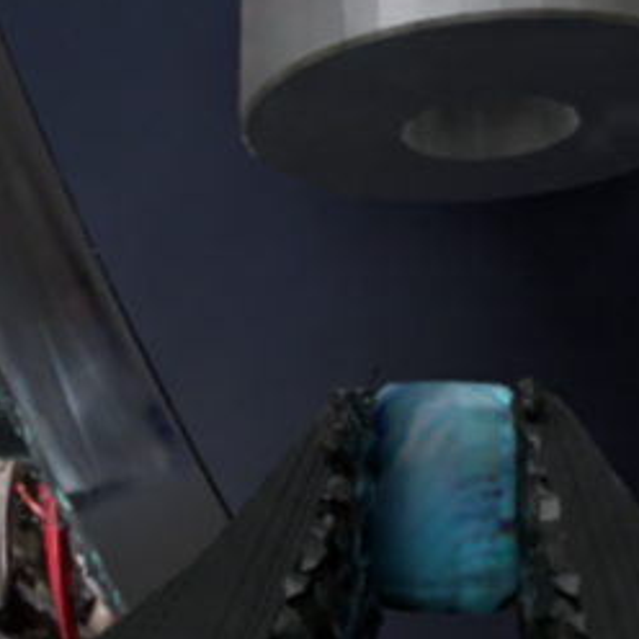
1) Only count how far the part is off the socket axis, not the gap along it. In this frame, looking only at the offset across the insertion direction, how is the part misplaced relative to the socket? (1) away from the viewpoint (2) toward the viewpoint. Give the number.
2
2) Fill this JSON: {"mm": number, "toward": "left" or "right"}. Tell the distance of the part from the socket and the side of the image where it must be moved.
{"mm": 7, "toward": "right"}
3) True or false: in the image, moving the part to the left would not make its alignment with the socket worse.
False
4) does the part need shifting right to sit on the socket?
yes
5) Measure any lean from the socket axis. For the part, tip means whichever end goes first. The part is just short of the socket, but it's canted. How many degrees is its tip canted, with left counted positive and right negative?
-5°
